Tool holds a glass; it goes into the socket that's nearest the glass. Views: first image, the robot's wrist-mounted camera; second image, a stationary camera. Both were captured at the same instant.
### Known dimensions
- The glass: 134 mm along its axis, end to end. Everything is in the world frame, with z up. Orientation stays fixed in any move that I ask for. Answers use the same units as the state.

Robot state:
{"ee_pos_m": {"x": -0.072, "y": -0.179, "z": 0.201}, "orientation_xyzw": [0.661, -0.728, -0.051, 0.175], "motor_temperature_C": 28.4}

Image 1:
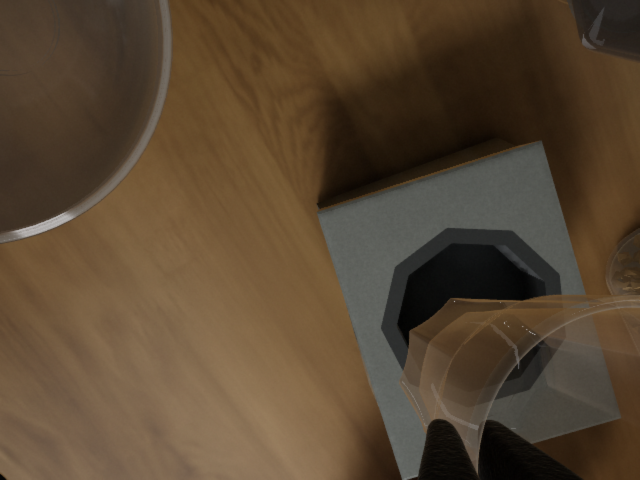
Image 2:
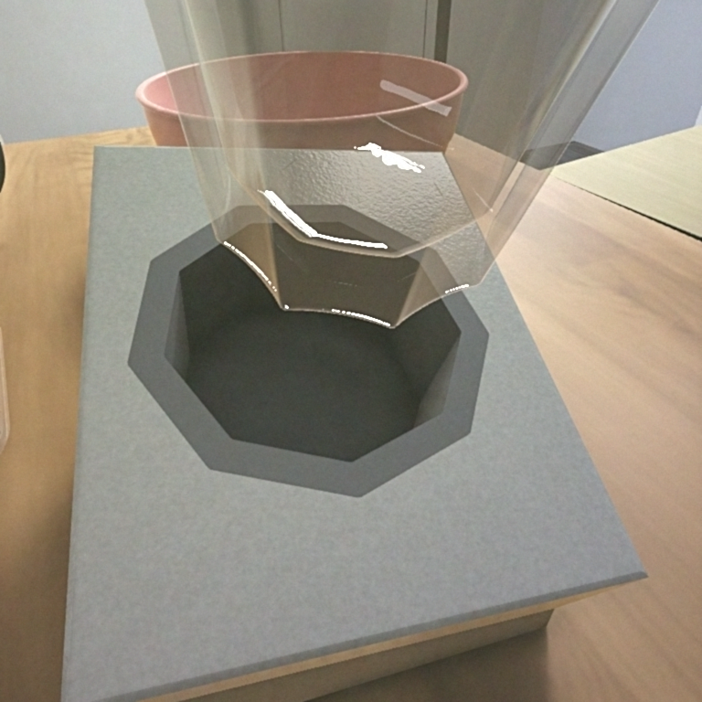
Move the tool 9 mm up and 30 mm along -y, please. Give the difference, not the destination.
{"x": 0.000, "y": -0.030, "z": 0.009}
